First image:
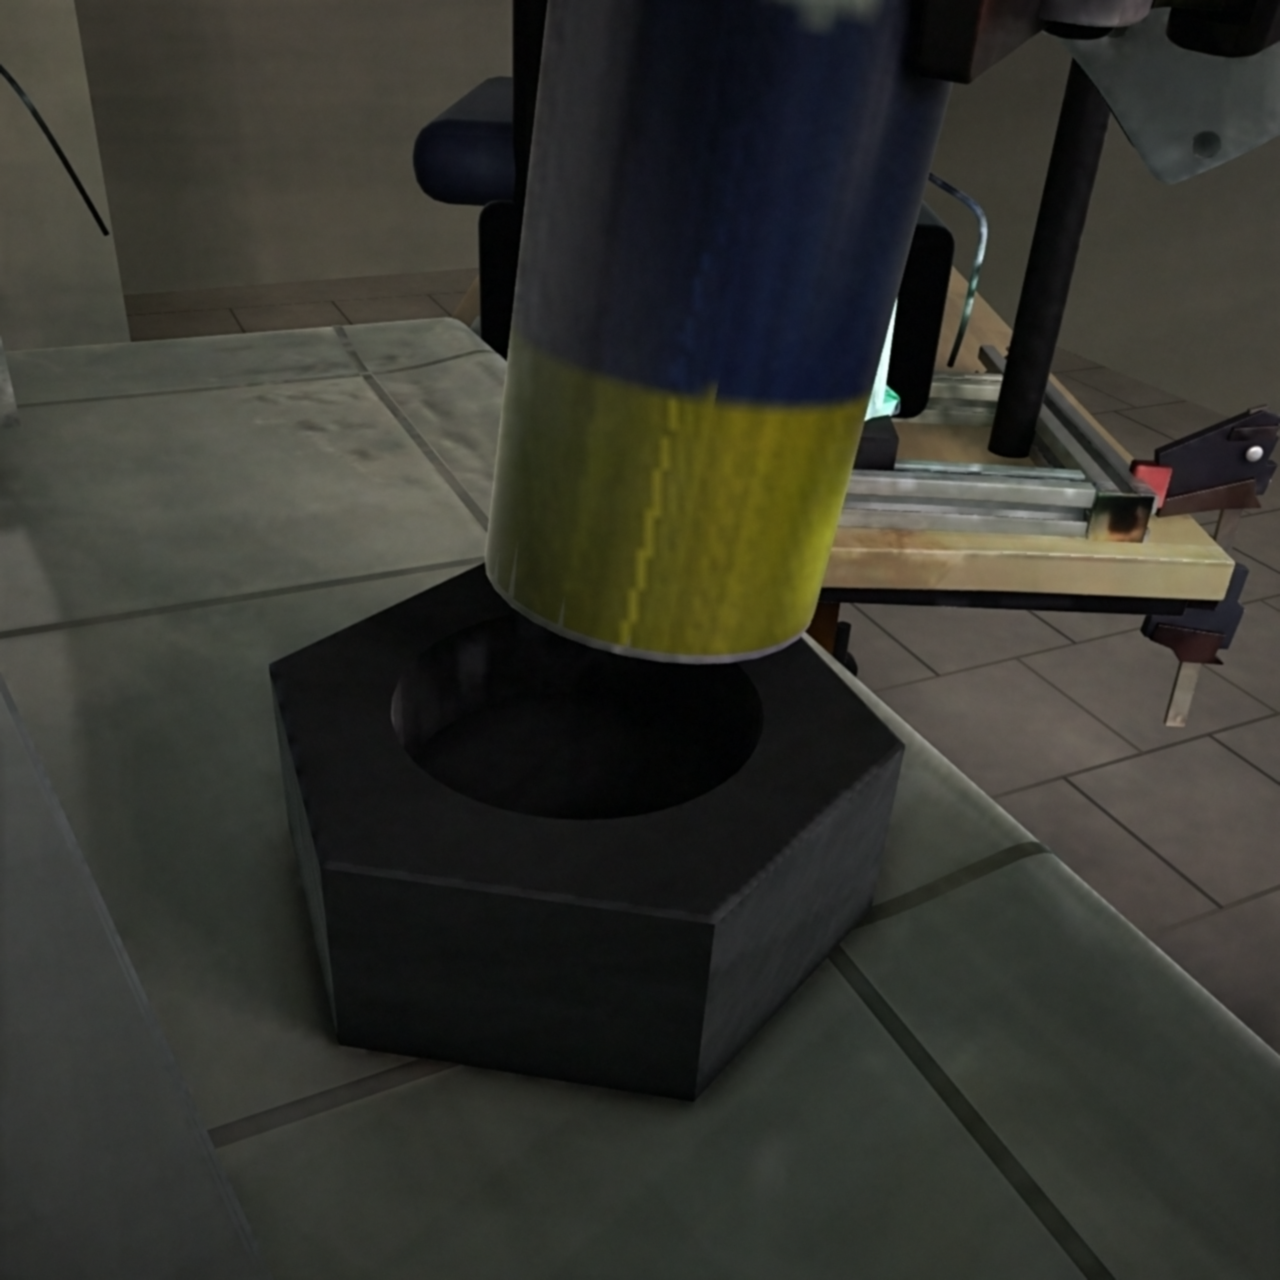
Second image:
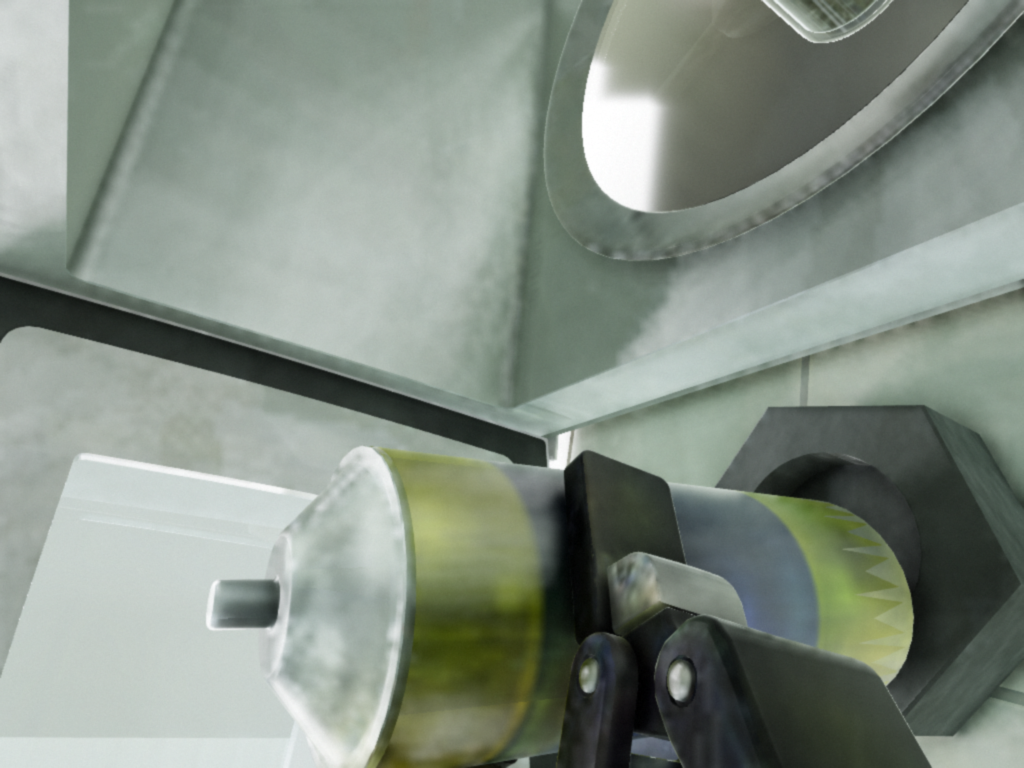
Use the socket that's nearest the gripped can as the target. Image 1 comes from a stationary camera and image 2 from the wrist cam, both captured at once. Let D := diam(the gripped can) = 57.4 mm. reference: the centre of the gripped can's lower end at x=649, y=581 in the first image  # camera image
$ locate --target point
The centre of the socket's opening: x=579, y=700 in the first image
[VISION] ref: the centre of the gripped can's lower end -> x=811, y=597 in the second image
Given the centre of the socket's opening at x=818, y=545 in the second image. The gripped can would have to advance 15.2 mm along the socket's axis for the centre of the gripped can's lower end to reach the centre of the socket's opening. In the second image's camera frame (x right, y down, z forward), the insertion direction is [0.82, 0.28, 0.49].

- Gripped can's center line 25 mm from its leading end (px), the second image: x=757, y=597
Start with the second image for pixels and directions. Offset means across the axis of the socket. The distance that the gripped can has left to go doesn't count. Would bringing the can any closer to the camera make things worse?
Yes
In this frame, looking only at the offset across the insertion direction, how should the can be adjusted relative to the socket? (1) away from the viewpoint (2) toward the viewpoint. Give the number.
1
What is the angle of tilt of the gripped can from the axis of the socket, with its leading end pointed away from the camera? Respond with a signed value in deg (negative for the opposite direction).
0
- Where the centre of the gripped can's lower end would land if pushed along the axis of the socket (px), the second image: x=841, y=602
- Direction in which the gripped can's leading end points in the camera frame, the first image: [-0.16, 0.87, 0.47]
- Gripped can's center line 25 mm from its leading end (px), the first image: x=674, y=445
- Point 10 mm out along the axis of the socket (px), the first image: x=580, y=650
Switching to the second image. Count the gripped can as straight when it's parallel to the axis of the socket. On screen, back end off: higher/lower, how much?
Lower, 7°
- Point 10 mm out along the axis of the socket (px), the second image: x=799, y=540
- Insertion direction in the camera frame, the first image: [-0.05, 0.85, 0.52]
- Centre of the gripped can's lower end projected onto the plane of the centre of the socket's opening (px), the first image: x=644, y=656
